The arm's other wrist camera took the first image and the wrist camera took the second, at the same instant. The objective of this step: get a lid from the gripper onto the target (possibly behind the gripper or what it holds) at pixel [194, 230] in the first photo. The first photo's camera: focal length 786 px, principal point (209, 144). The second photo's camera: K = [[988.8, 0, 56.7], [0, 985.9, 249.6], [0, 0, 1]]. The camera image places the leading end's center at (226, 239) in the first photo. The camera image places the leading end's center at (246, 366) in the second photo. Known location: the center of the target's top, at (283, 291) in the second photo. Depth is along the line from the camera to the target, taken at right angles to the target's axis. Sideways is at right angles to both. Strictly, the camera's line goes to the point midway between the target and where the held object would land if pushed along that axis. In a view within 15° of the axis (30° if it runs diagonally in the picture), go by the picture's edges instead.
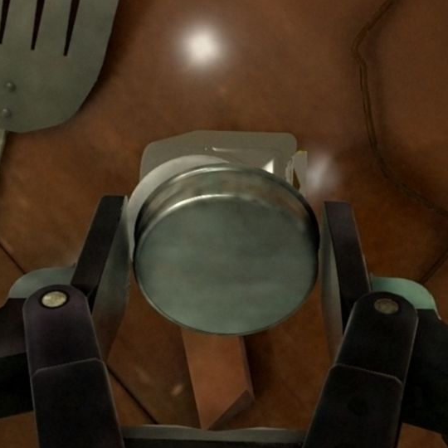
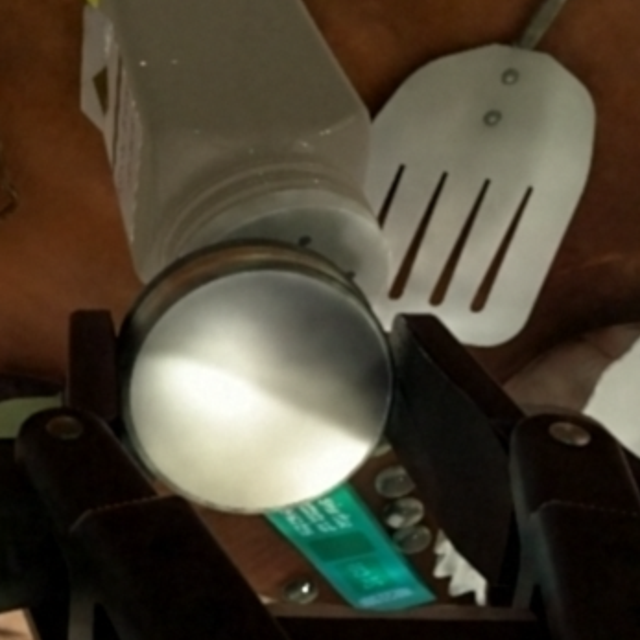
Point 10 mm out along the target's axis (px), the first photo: (187, 237)
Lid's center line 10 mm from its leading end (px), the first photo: (225, 266)
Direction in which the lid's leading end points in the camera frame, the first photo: [0.04, -0.52, 0.85]
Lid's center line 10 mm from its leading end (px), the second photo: (257, 390)
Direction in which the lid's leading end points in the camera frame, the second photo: [0.01, -0.27, 0.96]
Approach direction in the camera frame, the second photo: [-0.12, -0.68, 0.72]
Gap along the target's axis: 0.0152 m
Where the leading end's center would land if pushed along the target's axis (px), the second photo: (224, 300)
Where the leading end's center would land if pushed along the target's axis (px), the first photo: (235, 228)
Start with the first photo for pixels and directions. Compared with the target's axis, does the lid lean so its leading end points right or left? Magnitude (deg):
Left, 6°
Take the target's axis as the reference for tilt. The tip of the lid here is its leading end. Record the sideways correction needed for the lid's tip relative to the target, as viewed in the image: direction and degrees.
Right, 6°
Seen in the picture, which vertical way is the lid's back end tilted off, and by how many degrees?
Down, 27°
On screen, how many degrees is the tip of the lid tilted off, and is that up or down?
27°, up
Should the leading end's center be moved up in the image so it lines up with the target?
No
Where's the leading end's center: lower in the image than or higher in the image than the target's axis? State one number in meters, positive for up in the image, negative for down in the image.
0.0008
